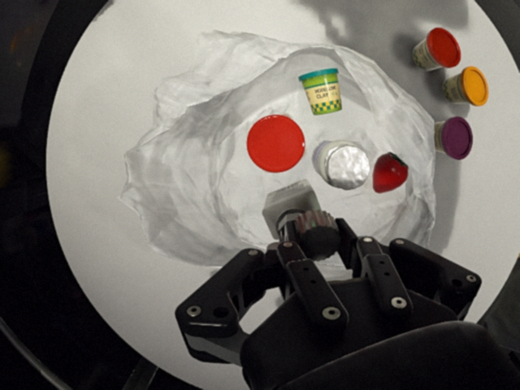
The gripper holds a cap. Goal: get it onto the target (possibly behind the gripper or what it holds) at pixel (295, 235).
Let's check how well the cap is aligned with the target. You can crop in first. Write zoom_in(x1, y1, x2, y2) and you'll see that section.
zoom_in(260, 180, 380, 300)
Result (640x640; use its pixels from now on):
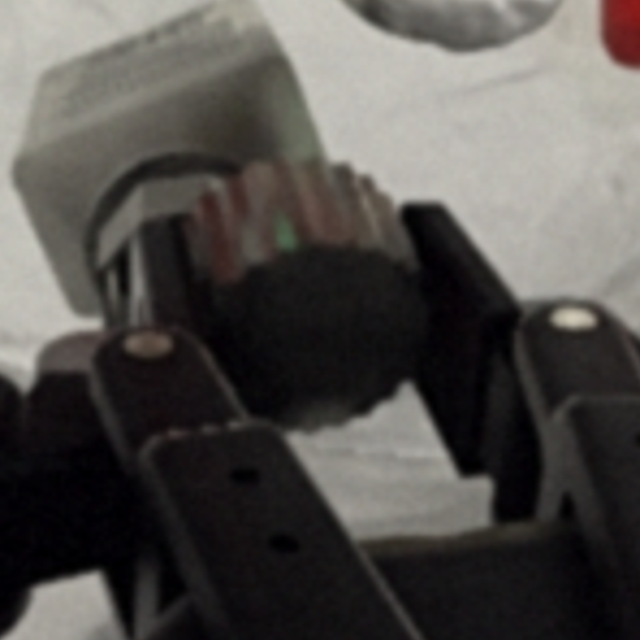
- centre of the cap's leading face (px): (287, 257)
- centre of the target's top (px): (189, 296)
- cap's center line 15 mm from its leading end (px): (307, 326)
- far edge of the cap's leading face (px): (301, 347)
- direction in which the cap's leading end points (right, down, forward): [0.02, -0.46, 0.89]
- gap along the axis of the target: 8 mm
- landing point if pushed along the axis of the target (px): (280, 235)
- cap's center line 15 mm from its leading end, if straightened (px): (301, 303)
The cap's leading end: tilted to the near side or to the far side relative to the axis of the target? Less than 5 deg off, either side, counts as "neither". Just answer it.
near side
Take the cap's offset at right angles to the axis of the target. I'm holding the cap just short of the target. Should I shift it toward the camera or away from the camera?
I should shift it away from the camera.
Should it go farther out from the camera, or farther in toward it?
Farther out from the camera, 6 mm.
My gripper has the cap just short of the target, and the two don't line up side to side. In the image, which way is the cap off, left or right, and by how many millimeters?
Right, 15 mm
